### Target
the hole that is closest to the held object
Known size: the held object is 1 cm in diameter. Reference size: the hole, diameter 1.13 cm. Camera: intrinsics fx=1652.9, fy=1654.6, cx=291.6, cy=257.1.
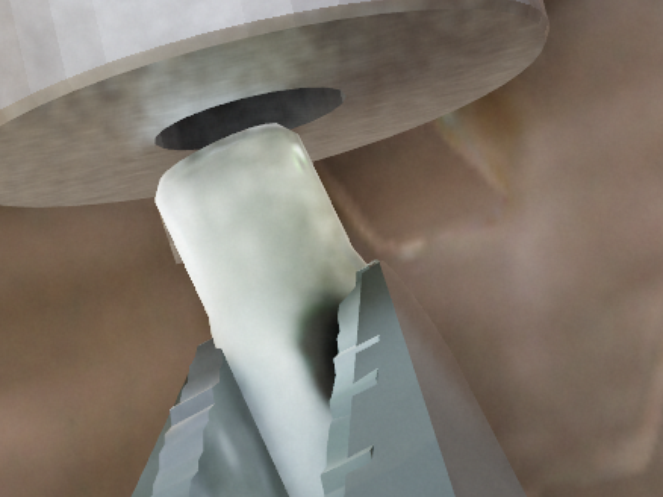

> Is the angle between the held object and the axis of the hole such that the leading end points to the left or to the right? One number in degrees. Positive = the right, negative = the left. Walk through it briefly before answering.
Leading end at (220, 154)
10 mm back along its center line: (295, 313)
If it were straight, that would be at (261, 325)
The difference has a component of 35.5 px to the right
At about 17.9 px/mm, that's 35.5 / 17.9 = 2.0 mm
Its tail end leans asin(2.0 / 10) = 12° that way, so its leading end points to the left
=> -12
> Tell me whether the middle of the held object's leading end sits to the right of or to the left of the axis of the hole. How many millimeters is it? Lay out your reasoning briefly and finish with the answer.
Leading end at (220, 154), hole at (250, 120)
Gap along the axis ≈ 2.0 mm
Pushed straight in, it lands at (212, 121)
Its miss has a component of 37.3 px to the left
Scale that way ≈ 17.42 px/mm
Offset = 37.3 / 17.42 = 2.1 mm
=> Left, 2.1 mm
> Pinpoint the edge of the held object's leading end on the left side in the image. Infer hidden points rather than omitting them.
(148, 187)
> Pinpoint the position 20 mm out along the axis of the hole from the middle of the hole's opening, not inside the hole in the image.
(333, 457)
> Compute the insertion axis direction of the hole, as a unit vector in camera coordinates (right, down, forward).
[-0.24, -0.96, 0.13]
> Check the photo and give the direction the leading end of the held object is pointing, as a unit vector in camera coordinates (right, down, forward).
[-0.43, -0.90, 0.12]
